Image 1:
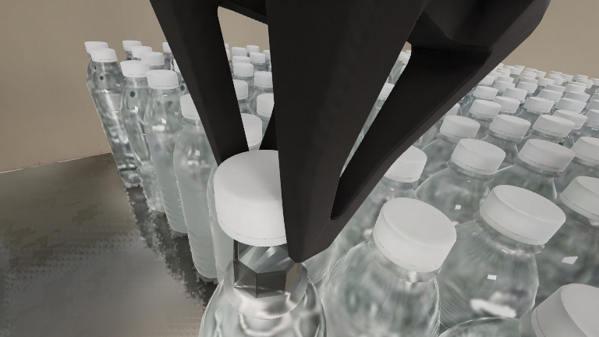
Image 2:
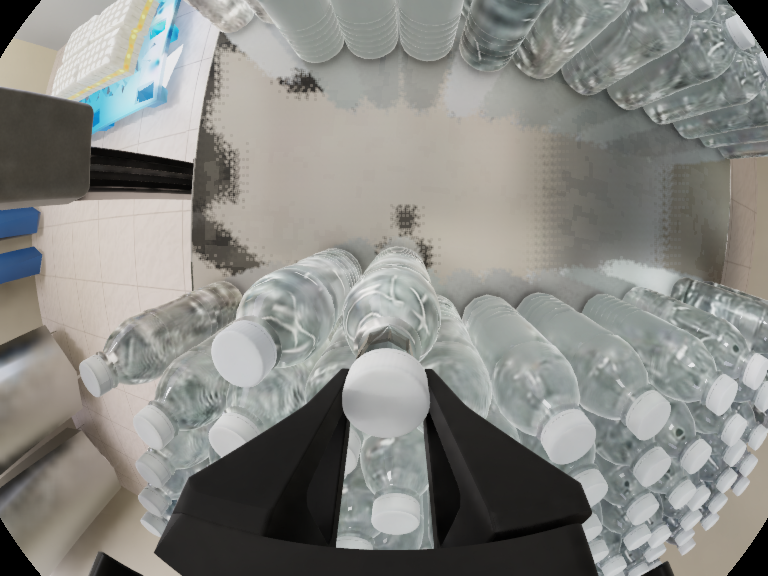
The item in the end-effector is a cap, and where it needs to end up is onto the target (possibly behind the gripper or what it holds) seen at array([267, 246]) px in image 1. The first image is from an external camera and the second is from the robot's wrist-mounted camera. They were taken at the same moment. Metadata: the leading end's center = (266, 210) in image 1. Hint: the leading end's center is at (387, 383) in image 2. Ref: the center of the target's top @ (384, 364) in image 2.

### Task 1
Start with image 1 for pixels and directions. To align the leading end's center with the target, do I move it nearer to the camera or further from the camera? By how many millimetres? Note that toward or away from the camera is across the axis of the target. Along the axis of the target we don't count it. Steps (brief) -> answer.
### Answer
Image 1: leading end at (266, 210), target at (267, 246)
Image 2: leading end at (387, 383), target at (384, 364)
Let g be the gap along the axis, d the offset away from image 1's camera, and s the offset to the right in image 1
s ≈ -0.7 mm
In image 1 it looks 10.2 mm out along the axis: 0.64 g + 0.77 d + 0.01 s = 10.2
In image 2 it looks 1.8 mm across the axis (right is positive): 0.86 d - 0.5 s = 1.8
Solving: g = 13.9 mm, d = 1.7 mm
So: 1.7 mm nearer
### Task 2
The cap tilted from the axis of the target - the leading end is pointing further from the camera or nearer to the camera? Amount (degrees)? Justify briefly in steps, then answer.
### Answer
If it were straight, the cap would be seen about 48° from end-on
It's seen about 49° from end-on
Its tail end leans 49 - 48 = 1° further from the camera, so its leading end points nearer to the camera
So: 1 deg nearer
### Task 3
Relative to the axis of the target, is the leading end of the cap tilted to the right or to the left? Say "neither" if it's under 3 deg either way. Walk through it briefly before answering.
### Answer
Leading end at (266, 210)
10 mm back along its center line: (267, 183)
If it were straight, that would be at (267, 184)
The difference has a component of 0.2 px to the left
At about 3.57 px/mm, that's 0.2 / 3.57 = 0.1 mm
Its tail end leans asin(0.1 / 10) = 1° that way, so its leading end points to the right
So: neither
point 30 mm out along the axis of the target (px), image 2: (378, 408)
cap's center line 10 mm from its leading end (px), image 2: (385, 399)
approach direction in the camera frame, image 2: [0.07, -0.22, 0.97]
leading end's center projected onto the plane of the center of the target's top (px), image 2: (389, 365)
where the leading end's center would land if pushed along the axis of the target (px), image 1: (265, 242)
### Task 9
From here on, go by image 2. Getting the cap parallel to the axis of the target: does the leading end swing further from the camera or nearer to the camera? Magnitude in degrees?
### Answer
0 deg
